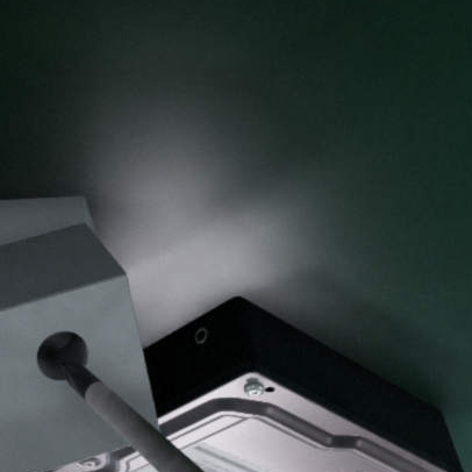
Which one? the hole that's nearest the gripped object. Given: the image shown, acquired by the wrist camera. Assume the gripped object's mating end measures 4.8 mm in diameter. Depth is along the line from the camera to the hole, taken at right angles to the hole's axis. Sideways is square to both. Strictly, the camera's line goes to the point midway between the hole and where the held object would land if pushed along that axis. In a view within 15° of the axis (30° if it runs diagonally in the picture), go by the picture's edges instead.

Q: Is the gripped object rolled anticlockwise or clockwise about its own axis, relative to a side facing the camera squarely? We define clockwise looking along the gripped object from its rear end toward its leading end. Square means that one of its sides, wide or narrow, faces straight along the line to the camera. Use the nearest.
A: clockwise

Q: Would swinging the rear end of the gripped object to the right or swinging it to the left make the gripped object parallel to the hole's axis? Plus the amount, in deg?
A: 13° left

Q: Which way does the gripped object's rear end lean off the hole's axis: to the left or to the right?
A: right

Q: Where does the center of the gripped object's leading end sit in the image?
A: [64, 364]

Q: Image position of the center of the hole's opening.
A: [62, 356]

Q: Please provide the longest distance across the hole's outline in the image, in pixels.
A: 53

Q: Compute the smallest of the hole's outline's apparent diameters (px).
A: 47

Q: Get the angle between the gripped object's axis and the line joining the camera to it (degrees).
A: 35

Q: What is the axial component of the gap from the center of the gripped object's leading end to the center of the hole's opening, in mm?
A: 2.3

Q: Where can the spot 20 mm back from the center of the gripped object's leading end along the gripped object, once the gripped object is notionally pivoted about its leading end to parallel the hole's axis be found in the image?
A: [88, 416]

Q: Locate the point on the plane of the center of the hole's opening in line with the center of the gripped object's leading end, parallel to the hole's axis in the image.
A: [61, 358]
